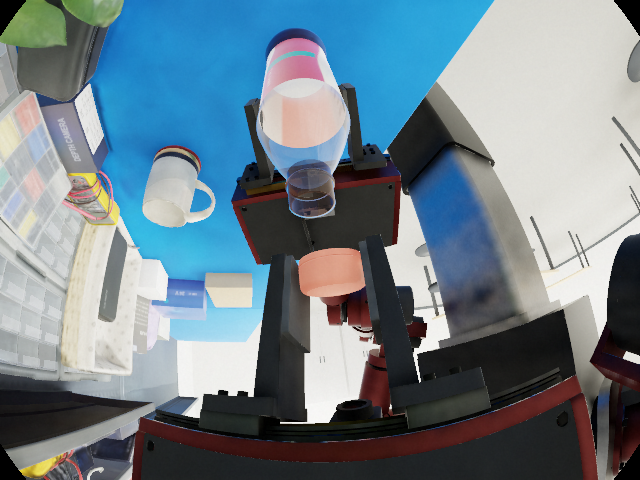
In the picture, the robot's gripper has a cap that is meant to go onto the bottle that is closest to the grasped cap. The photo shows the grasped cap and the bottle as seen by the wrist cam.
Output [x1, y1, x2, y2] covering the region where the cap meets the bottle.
[230, 140, 420, 330]
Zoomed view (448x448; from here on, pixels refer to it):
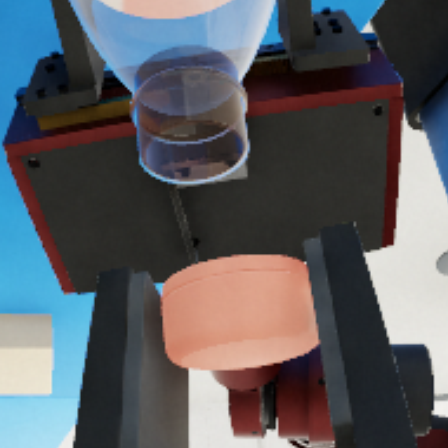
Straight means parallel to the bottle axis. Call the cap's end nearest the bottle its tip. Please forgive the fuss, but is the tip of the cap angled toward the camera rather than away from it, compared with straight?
Yes
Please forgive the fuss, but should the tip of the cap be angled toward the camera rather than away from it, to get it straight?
No
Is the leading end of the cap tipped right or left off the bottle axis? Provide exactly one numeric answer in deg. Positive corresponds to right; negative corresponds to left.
+0.6
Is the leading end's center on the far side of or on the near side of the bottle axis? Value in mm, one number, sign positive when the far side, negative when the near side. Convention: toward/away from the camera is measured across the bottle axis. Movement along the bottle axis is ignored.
-4
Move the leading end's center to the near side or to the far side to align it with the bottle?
Far side
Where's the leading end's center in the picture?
x=236, y=281
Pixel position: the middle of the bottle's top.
x=194, y=154
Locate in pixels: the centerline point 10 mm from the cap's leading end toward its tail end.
x=242, y=330
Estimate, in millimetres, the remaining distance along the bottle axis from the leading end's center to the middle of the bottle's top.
34 mm
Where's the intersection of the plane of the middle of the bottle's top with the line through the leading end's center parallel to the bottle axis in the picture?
x=215, y=139
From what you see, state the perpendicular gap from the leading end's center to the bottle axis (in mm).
7
